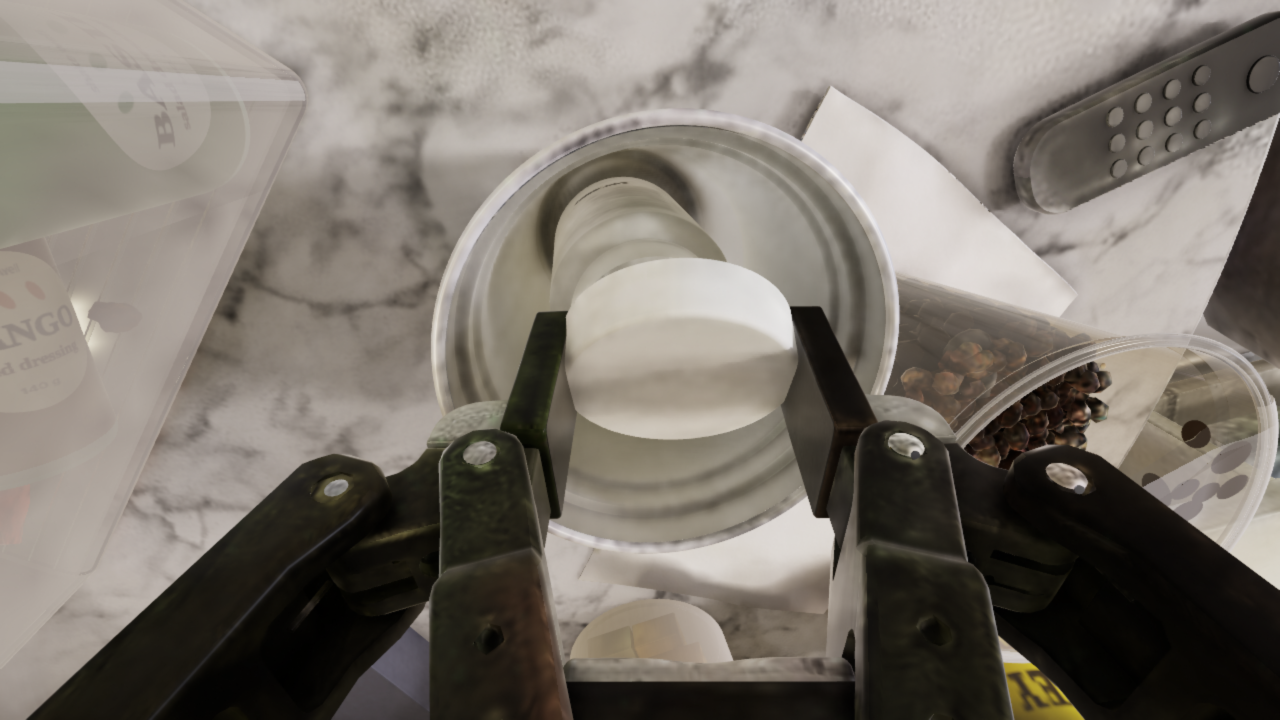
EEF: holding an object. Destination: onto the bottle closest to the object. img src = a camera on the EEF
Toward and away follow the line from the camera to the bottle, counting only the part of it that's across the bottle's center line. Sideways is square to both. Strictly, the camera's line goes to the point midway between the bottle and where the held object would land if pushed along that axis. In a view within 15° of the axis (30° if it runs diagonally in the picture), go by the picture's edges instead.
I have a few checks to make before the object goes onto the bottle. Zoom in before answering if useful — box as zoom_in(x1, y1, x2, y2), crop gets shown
zoom_in(420, 120, 820, 520)
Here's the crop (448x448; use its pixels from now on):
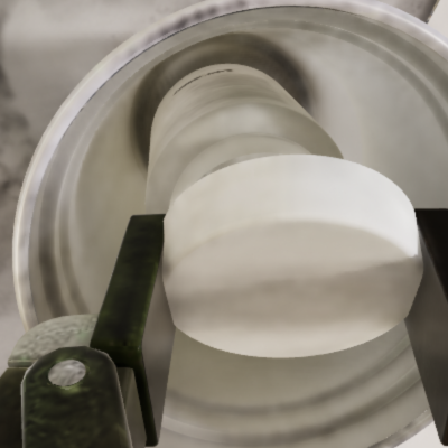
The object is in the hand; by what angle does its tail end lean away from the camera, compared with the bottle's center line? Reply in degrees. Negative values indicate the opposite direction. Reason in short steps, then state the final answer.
Leading end at [287, 240]
10 mm back along its center line: [290, 286]
If it were straight, that would be at [297, 262]
The difference has a component of 23.3 px farther from the camera
At about 5.09 px/mm, that's 23.3 / 5.09 = 4.6 mm
Its tail end leans asin(4.6 / 10) = 27° that way, so its leading end points closer to the camera
=> +27
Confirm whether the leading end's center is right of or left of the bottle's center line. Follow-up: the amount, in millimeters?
Right, 4.9 mm
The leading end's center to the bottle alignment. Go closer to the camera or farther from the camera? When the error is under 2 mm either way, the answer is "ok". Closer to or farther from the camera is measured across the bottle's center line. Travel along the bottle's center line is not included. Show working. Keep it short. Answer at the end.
Leading end at [287, 240], bottle at [262, 244]
Gap along the axis ≈ 19.6 mm
Pushed straight on, it lands at [271, 206]
Its miss has a component of 31.6 px closer to the camera
Scale that way ≈ 4.29 px/mm
Offset = 31.6 / 4.29 = 7.4 mm
=> Farther
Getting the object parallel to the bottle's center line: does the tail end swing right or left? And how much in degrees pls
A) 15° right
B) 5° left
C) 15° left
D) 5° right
A
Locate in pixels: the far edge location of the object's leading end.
[324, 300]
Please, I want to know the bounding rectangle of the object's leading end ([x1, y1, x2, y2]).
[160, 152, 415, 305]
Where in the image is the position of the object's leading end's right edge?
[416, 218]
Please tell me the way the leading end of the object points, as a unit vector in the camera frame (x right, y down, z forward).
[-0.02, -0.83, 0.56]
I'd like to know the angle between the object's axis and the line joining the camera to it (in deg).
54°
